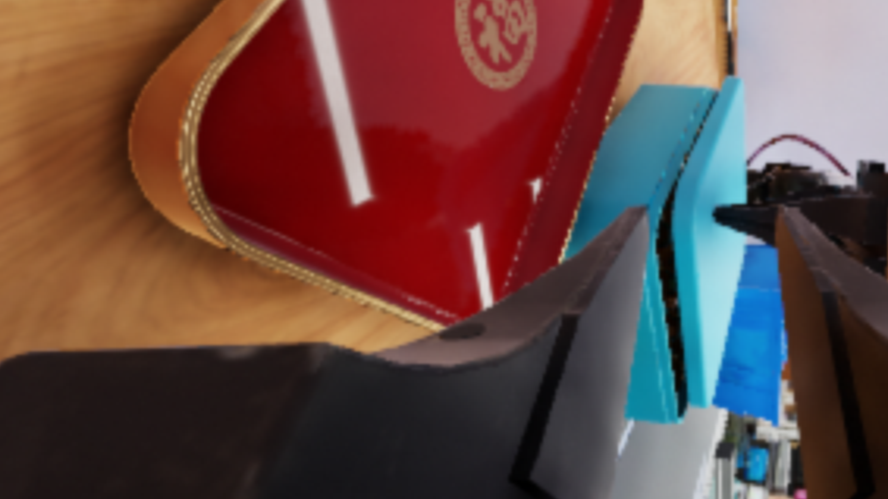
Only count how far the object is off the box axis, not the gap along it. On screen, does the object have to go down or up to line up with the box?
Down
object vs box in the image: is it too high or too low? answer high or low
high
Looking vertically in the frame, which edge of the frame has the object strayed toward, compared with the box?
The top edge
